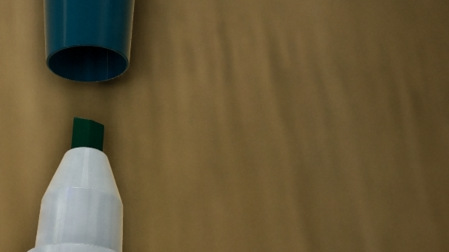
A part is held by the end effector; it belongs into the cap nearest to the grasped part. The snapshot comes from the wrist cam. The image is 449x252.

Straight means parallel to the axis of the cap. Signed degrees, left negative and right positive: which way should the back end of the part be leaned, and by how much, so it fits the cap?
+3°
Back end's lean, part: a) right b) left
b
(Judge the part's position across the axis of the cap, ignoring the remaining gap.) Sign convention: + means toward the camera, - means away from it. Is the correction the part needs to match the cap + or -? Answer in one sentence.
The correction is -.
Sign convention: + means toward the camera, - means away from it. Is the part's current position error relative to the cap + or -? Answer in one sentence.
The error is +.
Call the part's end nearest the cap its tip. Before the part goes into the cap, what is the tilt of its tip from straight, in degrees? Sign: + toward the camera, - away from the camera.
-6°
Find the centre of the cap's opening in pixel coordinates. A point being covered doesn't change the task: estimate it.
[87, 64]
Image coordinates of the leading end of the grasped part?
[86, 115]
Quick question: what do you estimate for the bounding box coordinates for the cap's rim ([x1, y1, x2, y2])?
[48, 45, 126, 81]
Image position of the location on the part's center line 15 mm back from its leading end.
[78, 203]
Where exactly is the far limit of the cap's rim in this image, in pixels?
[87, 81]
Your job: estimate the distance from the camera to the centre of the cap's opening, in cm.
14.8 cm
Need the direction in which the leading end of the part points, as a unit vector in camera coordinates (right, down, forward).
[0.07, -0.88, 0.47]
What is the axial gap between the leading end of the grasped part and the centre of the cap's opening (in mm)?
11.5
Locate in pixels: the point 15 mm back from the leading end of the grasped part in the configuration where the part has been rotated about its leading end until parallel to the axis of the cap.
[84, 207]
